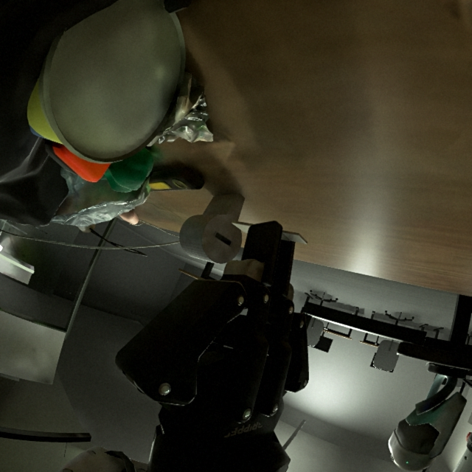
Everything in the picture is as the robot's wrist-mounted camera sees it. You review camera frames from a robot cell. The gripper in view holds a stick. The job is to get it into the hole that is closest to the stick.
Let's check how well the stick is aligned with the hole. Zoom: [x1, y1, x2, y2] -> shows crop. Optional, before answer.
[180, 130, 330, 280]
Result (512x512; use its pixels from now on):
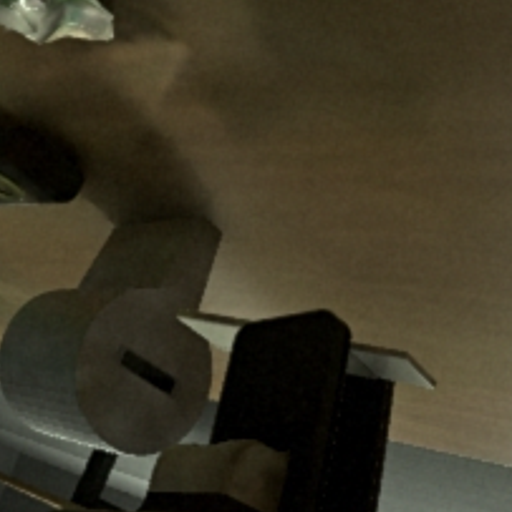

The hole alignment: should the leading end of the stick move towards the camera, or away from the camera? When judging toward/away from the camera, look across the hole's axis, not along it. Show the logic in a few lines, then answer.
Leading end at x=199, y=328, hole at x=148, y=372
Gap along the axis ≈ 25.2 mm
Pushed straight in, it lands at x=130, y=326
Its miss has a component of 21.9 px towards the camera
Scale that way ≈ 3.39 px/mm
Offset = 21.9 / 3.39 = 6.5 mm
Final answer: Away

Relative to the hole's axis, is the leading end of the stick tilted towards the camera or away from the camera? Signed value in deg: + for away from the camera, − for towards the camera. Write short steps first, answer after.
Leading end at x=199, y=328
50 mm back along its center line: x=394, y=366
If it were straight, that would be at x=393, y=337
The difference has a component of 4.9 px away from the camera
At about 3.45 px/mm, that's 4.9 / 3.45 = 1.4 mm
Its tail end leans asin(1.4 / 50) = 2° that way, so its leading end points towards the camera
Final answer: -2

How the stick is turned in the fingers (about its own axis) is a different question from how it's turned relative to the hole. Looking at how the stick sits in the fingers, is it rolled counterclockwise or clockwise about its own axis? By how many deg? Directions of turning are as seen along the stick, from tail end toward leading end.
Counterclockwise, 1°

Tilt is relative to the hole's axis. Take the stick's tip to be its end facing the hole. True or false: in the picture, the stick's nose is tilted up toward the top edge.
True

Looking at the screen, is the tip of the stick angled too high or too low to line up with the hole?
Too high

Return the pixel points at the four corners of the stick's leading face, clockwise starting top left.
x=178, y=307, x=223, y=340, x=219, y=349, x=173, y=316

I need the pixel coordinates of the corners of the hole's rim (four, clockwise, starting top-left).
x=126, y=348, x=176, y=380, x=170, y=395, x=119, y=364

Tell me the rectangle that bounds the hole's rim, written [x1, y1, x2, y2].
[119, 348, 176, 395]

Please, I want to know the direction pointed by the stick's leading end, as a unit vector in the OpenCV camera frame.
[-0.65, -0.16, 0.75]
